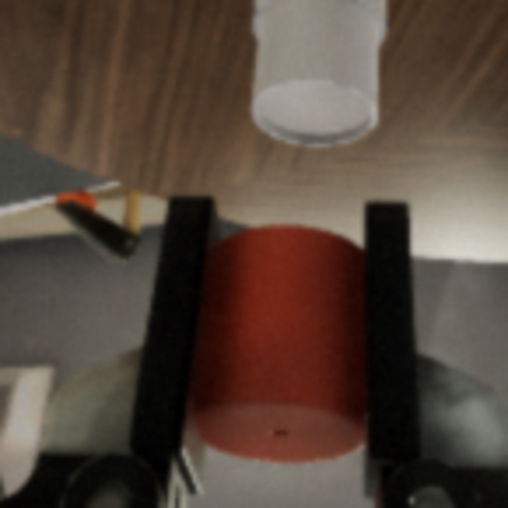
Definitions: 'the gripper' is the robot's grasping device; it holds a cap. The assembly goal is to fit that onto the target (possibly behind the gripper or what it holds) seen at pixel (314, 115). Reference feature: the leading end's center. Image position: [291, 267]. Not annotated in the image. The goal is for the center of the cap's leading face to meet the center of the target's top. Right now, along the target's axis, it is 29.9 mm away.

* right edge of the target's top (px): [377, 118]
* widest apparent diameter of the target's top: 127 px
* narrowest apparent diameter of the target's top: 65 px
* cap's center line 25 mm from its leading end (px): [280, 427]
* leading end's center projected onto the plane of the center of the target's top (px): [301, 109]
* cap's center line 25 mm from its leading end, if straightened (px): [280, 433]
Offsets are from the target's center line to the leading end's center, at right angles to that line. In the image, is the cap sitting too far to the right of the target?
No
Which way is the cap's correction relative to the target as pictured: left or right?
Right
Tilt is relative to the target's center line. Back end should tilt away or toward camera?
away
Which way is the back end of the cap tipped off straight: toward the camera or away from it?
The back end is tipped toward the camera.
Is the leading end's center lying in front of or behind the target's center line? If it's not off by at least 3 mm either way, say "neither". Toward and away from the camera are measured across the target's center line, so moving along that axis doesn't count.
neither
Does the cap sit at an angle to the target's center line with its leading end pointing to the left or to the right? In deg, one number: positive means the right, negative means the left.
0.3
